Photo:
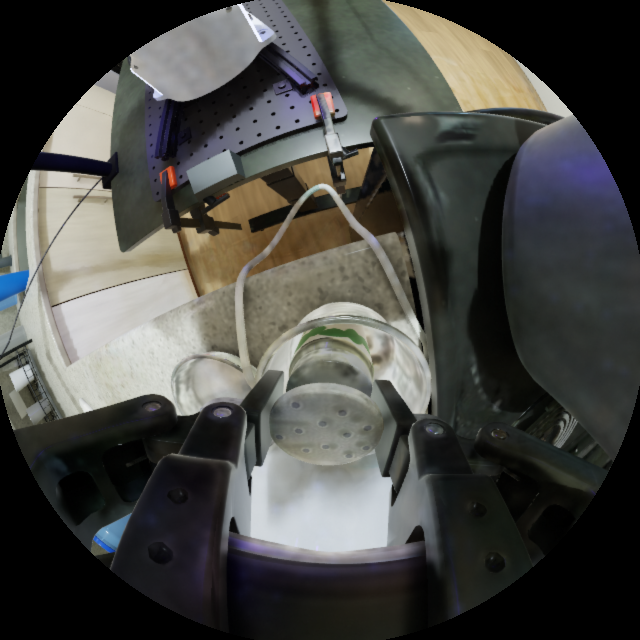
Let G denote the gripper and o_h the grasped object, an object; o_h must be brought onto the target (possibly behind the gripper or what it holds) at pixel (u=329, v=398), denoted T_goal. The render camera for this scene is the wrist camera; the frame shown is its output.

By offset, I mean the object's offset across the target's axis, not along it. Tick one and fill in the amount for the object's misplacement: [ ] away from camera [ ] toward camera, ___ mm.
Toward camera, 8.1 mm
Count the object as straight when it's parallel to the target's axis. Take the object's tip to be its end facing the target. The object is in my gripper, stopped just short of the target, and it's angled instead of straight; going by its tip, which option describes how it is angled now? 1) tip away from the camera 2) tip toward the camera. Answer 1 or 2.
2
